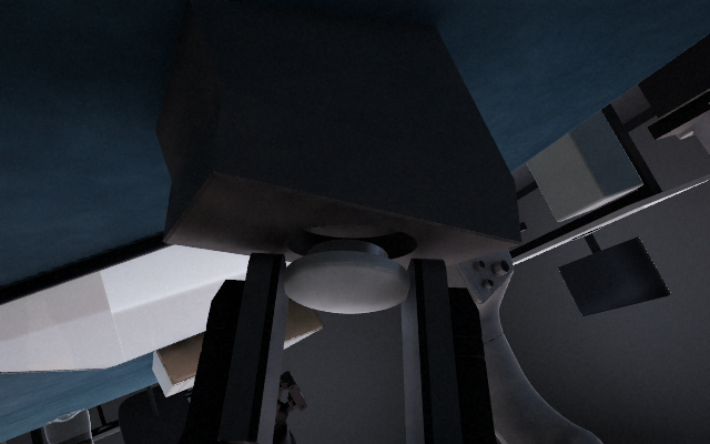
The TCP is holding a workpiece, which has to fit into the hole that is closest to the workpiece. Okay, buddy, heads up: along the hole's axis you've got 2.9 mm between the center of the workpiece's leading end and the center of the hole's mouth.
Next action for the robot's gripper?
Swing the workpiece's tail end 11° away from the camera, pivoting on its leading end. Shift the workpiece 0.9 mm right. Then slide it straight in.

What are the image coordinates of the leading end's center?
[347, 258]

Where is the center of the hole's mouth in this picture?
[351, 246]

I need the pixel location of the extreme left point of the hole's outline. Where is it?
[285, 245]

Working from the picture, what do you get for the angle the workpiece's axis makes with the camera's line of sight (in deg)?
64°

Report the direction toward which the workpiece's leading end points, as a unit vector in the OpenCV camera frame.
[0.03, -0.86, 0.50]

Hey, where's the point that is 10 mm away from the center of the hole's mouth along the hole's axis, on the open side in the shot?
[350, 288]

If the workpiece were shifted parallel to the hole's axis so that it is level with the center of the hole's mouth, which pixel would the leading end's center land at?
[347, 246]

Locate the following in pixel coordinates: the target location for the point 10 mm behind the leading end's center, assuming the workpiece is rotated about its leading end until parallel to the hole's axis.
[346, 301]

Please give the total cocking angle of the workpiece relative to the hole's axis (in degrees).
11°
